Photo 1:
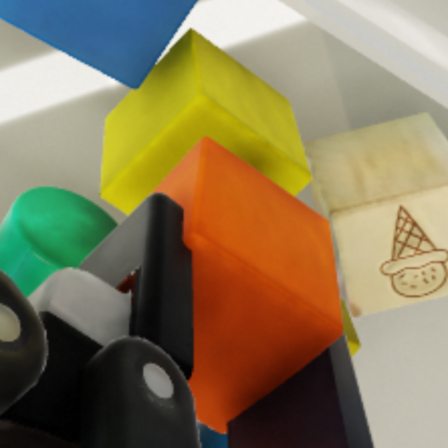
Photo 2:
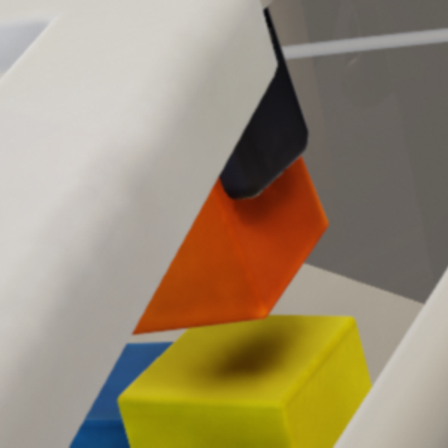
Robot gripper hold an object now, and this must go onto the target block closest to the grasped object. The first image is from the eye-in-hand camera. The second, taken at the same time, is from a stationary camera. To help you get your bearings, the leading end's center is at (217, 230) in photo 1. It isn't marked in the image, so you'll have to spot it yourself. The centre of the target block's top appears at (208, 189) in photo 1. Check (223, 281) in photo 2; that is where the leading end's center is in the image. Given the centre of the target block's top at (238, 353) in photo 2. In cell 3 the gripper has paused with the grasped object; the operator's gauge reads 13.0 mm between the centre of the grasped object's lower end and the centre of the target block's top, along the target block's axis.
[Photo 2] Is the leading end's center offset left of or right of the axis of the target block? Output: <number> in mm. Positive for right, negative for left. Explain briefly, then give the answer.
Leading end at (223, 281), target block at (238, 353)
Gap along the axis ≈ 13.0 mm
Pushed straight on, it lands at (239, 352)
Its miss has a component of 1.7 px right
Scale that way ≈ 6.13 px/mm
Offset = 1.7 / 6.13 = 0.3 mm
So: 0.3

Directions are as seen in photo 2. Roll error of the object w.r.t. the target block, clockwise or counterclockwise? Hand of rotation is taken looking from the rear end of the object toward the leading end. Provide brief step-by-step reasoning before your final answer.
Across its leading end, its midline runs from (147, 291) to (301, 271)
Matched to the target block, that would run from (149, 287) to (299, 274)
So it's rolled about 4° counterclockwise
So: Counterclockwise

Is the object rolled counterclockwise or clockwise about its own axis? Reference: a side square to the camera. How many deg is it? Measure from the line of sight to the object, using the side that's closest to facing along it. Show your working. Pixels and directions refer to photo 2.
Across its leading end, its midline runs from (147, 291) to (301, 271)
Square to the camera, that would run from (139, 314) to (305, 248)
So it's rolled about 32° clockwise
So: Clockwise, 32 degrees

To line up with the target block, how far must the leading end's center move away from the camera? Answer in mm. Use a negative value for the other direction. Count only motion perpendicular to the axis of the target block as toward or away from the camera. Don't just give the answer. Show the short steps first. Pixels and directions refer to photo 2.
Photo 2: leading end at (223, 281), target block at (238, 353)
Photo 1: leading end at (217, 230), target block at (208, 189)
Let g be the gap along the axis, d the offset away from photo 2's camera, and s the offset to the right in photo 2
s ≈ 0.3 mm
In photo 2 it looks 11.9 mm out along the axis: 0.91 g + 0.42 d = 11.9
In photo 1 it looks 7.5 mm out along the axis: 0.57 g - 0.78 d + 0.24 s = 7.5
Solving: g = 13.1 mm, d = 0.0 mm
So: 0.0

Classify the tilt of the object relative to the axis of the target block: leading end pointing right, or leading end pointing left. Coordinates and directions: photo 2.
Right

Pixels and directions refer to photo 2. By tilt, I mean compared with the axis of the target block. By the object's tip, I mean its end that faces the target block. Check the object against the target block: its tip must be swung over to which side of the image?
Left

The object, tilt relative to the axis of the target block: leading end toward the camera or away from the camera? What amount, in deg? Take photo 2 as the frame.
Away, 1 degree

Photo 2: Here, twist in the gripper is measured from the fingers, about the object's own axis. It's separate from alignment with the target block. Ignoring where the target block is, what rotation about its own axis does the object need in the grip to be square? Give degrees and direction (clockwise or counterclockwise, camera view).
5° clockwise
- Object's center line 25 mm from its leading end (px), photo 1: (213, 330)
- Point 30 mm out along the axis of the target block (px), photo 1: (227, 294)
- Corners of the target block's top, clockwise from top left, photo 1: (199, 93), (317, 180), (215, 275), (98, 199)
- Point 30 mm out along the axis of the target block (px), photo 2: (199, 186)
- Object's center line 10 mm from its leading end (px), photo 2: (202, 228)
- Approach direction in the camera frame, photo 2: [0.19, 0.93, 0.33]
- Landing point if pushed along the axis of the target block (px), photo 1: (209, 189)
